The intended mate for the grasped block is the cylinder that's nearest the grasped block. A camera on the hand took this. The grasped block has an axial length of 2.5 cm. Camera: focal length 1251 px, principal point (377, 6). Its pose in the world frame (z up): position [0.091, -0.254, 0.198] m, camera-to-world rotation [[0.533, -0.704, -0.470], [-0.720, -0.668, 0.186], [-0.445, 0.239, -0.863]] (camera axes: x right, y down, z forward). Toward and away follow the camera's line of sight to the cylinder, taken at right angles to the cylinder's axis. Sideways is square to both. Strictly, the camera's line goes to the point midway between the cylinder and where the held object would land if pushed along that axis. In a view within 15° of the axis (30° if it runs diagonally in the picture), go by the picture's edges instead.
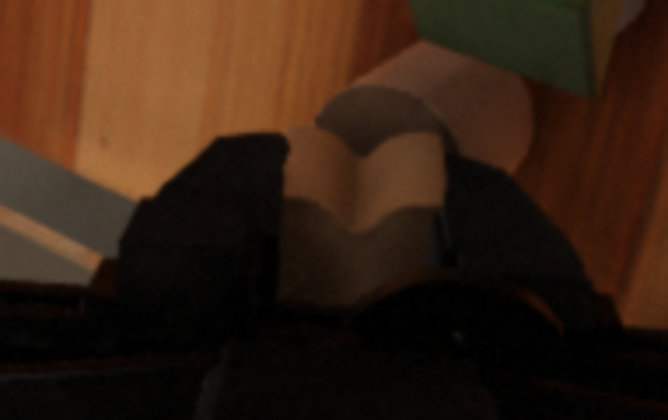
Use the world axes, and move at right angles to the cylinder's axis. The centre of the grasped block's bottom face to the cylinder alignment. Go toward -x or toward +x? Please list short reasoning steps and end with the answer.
Move toward the bottom of the picture ≈ -1.3 mm, along [-0.16, -0.99, 0.00]
Move further from the camera ≈ -2.3 mm, along [-0.99, 0.16, 0.00]
x: -1.3 × -0.16 + -2.3 × -0.99 = 2.5 mm
Answer: +x
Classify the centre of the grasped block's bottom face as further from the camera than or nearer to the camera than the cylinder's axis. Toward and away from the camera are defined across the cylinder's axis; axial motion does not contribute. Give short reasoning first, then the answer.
Leading end at (358, 201), cylinder at (384, 169)
Gap along the axis ≈ 7.7 mm
Pushed straight on, it lands at (380, 183)
Its miss has a component of 11.7 px further from the camera
Scale that way ≈ 5.16 px/mm
Offset = 11.7 / 5.16 = 2.3 mm
Answer: further
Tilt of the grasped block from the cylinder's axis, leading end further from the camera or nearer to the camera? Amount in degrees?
further, 19°
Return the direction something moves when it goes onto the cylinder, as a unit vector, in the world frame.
[0.00, 0.00, -1.00]
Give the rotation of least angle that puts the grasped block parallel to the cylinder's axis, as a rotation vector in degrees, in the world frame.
[-22, -15, 0]
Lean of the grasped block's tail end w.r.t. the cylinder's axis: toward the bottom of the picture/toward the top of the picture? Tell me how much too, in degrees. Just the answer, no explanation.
down, 19°
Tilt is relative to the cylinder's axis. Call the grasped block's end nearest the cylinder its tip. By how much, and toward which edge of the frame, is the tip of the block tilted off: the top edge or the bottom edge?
19° toward the top edge
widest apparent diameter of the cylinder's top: 182 px
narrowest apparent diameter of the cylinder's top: 149 px
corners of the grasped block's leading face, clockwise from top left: (282, 122), (443, 132), (431, 277), (276, 267)
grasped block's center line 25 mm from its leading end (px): (354, 281)
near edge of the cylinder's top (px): (445, 120)
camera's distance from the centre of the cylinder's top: 20.2 cm
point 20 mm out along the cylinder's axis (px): (324, 217)
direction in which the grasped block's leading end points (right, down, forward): [0.00, -0.29, 0.96]
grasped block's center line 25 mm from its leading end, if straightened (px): (275, 268)
